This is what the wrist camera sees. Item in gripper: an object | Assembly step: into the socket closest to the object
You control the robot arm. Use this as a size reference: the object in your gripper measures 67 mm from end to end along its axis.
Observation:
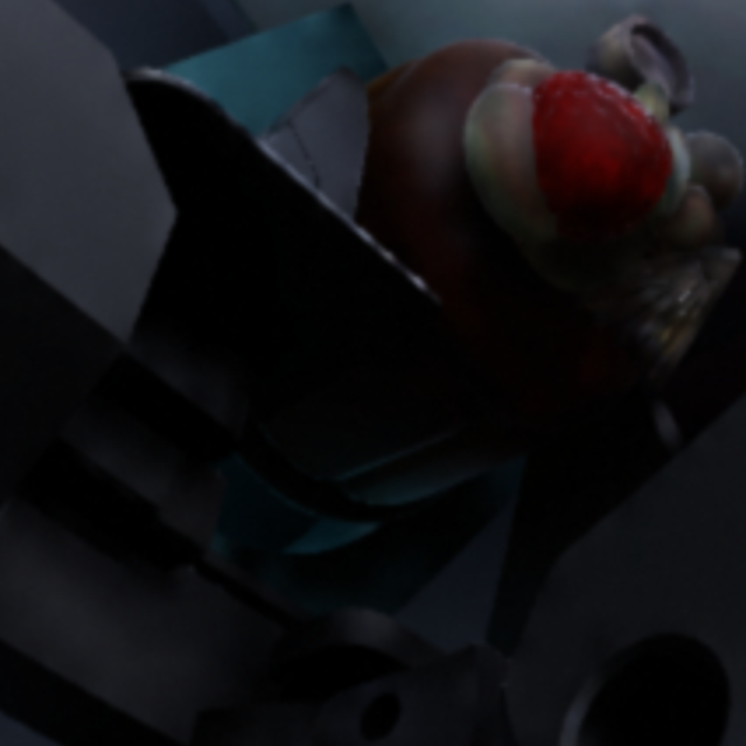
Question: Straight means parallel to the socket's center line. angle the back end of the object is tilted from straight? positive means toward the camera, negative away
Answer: -4°
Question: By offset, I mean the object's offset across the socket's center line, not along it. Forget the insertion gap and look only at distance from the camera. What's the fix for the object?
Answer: Move it toward the camera.
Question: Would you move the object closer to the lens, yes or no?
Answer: Yes
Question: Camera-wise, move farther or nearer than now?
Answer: Nearer
